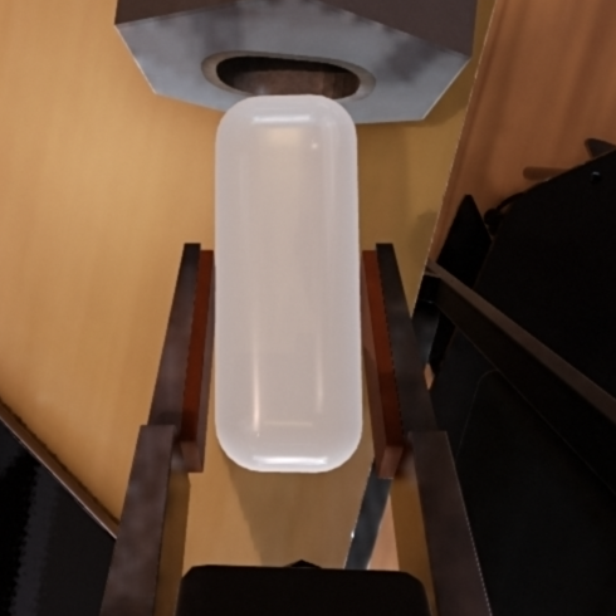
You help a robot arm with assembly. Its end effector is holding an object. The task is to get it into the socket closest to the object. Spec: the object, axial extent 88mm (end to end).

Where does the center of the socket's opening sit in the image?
(287, 79)
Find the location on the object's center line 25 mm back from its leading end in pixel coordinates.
(286, 200)
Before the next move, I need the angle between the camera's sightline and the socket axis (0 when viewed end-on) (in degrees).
70
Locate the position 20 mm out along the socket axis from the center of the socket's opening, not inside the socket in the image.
(278, 157)
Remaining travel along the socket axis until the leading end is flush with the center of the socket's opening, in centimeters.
0.62 cm
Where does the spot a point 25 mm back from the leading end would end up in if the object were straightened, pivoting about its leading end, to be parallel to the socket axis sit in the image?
(273, 200)
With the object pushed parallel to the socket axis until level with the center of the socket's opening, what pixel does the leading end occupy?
(287, 75)
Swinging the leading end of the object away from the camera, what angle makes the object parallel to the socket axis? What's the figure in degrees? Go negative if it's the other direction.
-1
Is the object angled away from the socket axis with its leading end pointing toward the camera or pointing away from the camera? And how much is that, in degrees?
1 degree away
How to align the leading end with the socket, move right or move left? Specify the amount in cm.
0.00 cm
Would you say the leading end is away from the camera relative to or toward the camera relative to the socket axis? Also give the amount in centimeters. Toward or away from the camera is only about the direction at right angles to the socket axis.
0.32 cm toward
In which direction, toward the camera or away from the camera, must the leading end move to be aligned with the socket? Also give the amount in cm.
0.32 cm away
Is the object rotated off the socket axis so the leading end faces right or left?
left
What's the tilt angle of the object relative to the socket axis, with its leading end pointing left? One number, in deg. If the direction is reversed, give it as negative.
7
